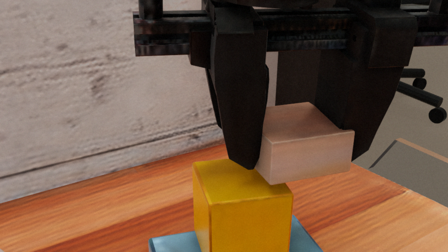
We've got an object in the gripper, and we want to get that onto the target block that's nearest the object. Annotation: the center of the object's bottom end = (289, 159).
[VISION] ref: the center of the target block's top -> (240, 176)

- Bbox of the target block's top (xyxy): [191, 153, 295, 204]
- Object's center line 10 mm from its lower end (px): (291, 132)
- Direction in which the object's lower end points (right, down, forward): [-0.01, 0.93, 0.38]
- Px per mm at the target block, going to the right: 2.9
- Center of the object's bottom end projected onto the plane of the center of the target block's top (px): (289, 171)

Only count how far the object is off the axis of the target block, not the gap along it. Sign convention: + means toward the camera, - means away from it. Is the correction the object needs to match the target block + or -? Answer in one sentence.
The correction is +.

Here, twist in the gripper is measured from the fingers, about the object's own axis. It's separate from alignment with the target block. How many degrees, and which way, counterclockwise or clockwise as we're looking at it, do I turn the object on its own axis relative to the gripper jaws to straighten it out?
9.5 degrees clockwise

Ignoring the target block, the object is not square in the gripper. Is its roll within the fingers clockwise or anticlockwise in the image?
Anticlockwise

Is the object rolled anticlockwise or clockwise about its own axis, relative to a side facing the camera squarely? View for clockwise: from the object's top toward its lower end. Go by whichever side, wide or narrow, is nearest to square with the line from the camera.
Anticlockwise

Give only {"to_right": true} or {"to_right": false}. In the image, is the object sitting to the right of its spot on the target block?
{"to_right": true}

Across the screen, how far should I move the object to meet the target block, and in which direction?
16.6 mm to the left

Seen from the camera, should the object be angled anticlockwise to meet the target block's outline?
No
